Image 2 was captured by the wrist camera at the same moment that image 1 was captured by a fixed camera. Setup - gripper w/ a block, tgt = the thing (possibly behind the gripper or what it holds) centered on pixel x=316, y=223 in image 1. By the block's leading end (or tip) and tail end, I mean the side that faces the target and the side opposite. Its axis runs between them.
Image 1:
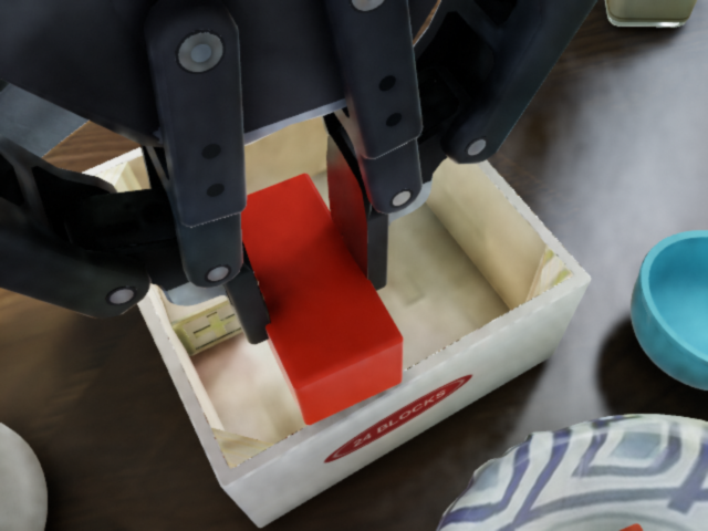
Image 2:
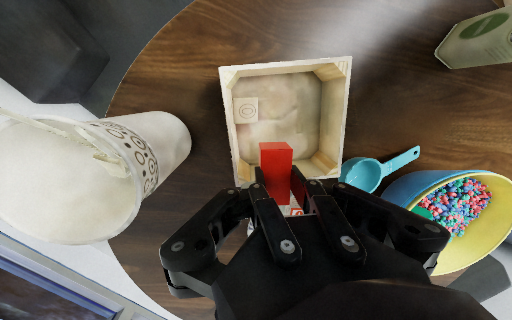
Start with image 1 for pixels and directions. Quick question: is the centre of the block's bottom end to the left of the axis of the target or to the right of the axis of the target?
left
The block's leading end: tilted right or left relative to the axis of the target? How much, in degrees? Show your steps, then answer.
Leading end at (311, 318)
20 mm back along its center line: (305, 284)
If it were straight, that would be at (304, 286)
The difference has a component of 0.9 px right
At about 3.72 px/mm, that's 0.9 / 3.72 = 0.2 mm
Its tail end leans asin(0.2 / 20) = 1° that way, so its leading end points left
Answer: 1° left
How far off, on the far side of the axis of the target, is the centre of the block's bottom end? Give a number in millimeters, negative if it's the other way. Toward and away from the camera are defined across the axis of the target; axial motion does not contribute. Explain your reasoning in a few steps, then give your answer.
Image 1: leading end at (311, 318), target at (316, 223)
Image 2: leading end at (271, 168), target at (287, 129)
Let g be the gap along the axis, d the offset away from image 1's camera, and s the offset to the right in image 1
s ≈ -7.1 mm
In image 1 it looks -27.5 mm out along the axis: 0.57 g + 0.82 d + 0.02 s = -27.5
In image 2 it looks 42.5 mm across the axis (down is positive): -0.92 d - 0.39 s = 42.5
Solving: g = 14.1 mm, d = -43.2 mm
Answer: -43.2
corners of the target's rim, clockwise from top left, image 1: (91, 176), (378, 50), (573, 276), (229, 470)
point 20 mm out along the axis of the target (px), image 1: (311, 188)
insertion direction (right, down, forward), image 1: [0.05, 0.51, 0.86]
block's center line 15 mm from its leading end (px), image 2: (274, 173)
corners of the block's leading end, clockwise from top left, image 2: (258, 142), (286, 141), (283, 191), (258, 192)
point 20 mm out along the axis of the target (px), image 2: (291, 132)
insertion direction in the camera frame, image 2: [-0.05, -0.35, 0.93]
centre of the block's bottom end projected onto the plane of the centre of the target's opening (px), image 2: (270, 163)
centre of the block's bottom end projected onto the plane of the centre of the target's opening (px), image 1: (316, 339)
